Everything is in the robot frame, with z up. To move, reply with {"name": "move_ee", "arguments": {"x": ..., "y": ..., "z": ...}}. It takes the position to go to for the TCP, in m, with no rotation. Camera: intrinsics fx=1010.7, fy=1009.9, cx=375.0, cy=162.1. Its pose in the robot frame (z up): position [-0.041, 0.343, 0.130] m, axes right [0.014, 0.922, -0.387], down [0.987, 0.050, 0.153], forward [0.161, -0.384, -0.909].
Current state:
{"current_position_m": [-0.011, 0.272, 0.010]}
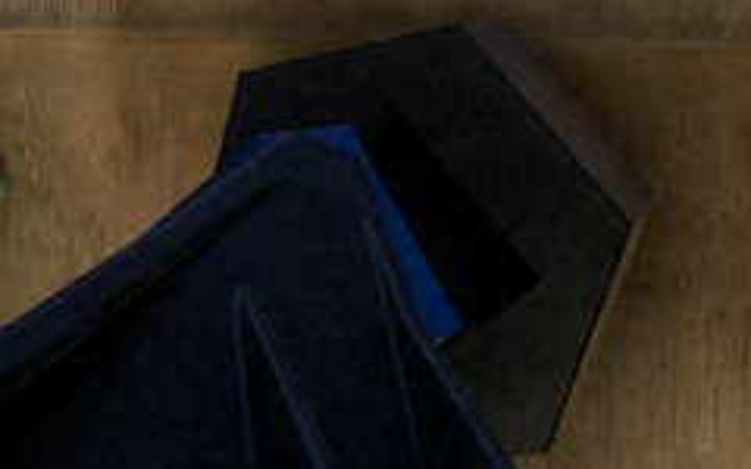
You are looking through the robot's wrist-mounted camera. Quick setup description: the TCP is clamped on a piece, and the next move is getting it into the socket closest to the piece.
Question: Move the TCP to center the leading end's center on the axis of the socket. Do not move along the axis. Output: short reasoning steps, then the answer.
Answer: Now at [-0.011, 0.272, 0.010]
Move by [0.002, 0.000, 0.000]
x: -0.011 + 0.002 = -0.009
y: 0.272 + 0.000 = 0.272
z: 0.010 + 0.000 = 0.010
Answer: {"name": "move_ee", "arguments": {"x": -0.009, "y": 0.272, "z": 0.010}}
